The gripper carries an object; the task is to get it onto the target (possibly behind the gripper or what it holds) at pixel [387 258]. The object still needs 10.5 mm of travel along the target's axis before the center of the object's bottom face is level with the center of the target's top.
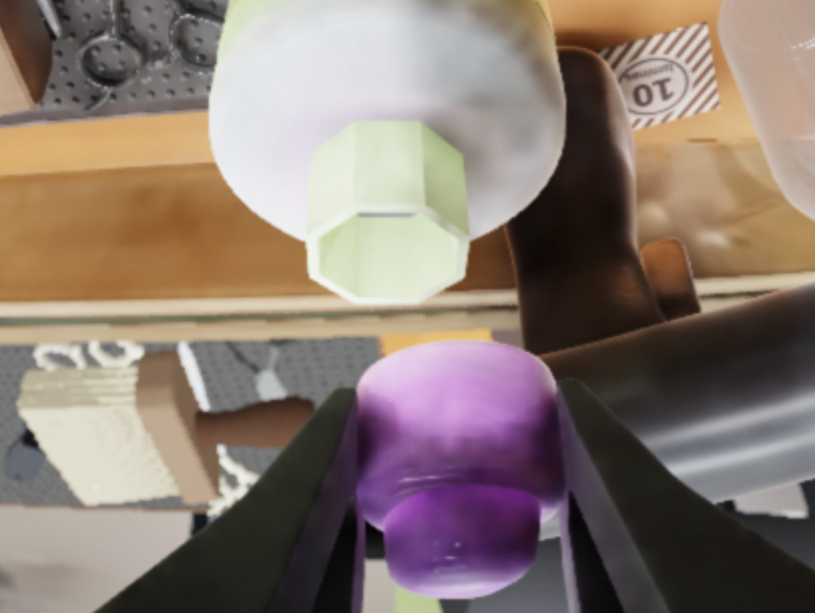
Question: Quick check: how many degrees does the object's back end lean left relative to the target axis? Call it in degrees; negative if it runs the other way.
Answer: 0.2
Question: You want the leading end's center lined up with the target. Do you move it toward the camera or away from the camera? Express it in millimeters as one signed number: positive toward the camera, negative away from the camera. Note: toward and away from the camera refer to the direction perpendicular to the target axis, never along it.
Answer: 16.2
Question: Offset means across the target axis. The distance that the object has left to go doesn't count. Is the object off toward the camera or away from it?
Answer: away
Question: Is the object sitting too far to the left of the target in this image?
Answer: No
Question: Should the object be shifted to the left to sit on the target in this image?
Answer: Yes
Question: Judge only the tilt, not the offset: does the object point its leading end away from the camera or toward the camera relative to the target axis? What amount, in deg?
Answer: Toward, 0.9°
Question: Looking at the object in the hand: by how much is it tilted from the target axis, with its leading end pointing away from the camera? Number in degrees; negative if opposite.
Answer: -0.9
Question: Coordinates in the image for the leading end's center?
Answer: (455, 389)
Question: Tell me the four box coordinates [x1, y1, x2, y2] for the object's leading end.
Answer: [355, 335, 555, 433]
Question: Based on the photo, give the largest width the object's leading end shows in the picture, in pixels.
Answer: 200 px
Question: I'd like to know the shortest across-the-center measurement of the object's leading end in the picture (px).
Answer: 97 px
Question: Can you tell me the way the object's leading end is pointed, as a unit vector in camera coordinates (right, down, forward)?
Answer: [-0.04, -0.76, 0.65]
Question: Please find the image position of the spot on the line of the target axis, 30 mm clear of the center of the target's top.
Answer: (388, 469)
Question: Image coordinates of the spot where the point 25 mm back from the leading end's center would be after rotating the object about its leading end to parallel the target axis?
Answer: (465, 561)
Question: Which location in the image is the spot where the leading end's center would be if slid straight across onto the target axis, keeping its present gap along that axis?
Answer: (387, 325)
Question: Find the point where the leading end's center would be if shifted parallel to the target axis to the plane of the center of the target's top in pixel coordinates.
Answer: (452, 326)
